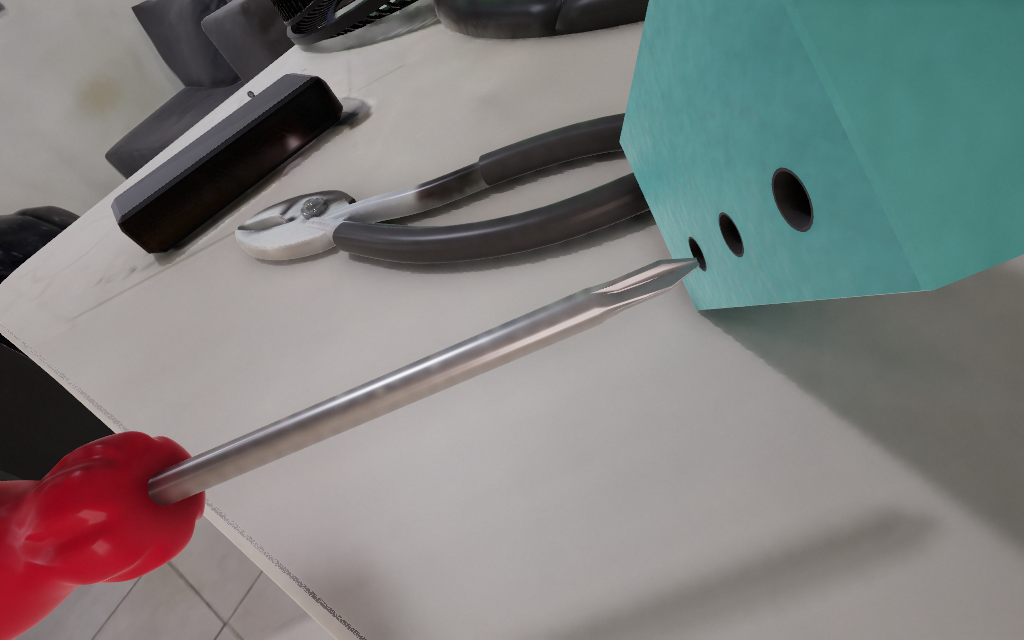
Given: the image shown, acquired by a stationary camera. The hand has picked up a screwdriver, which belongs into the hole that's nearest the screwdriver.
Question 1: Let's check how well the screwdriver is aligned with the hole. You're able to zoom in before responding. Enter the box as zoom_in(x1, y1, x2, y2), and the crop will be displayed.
zoom_in(520, 90, 960, 530)
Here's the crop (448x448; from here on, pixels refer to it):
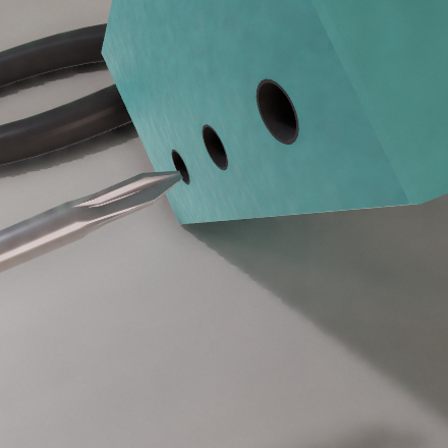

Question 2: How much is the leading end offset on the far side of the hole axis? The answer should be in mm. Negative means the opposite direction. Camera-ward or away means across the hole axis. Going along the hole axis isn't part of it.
-7.1

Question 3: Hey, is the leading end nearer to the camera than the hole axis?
yes

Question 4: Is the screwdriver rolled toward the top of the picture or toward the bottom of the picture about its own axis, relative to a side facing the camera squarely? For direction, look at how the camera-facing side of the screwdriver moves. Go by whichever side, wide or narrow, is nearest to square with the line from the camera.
up

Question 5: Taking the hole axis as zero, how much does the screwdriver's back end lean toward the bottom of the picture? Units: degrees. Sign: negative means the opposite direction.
-1

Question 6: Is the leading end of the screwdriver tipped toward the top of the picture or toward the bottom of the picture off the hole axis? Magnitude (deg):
1° down

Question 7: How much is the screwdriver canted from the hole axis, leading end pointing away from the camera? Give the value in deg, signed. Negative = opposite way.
1
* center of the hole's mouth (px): [214, 147]
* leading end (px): [180, 175]
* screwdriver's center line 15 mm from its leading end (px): [81, 217]
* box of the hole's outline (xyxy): [203, 126, 226, 167]
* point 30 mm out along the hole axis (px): [34, 226]
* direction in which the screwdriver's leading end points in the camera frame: [0.91, -0.39, -0.11]
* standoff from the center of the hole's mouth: 8.0 mm
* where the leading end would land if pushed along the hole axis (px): [235, 151]
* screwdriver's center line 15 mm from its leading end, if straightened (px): [81, 218]
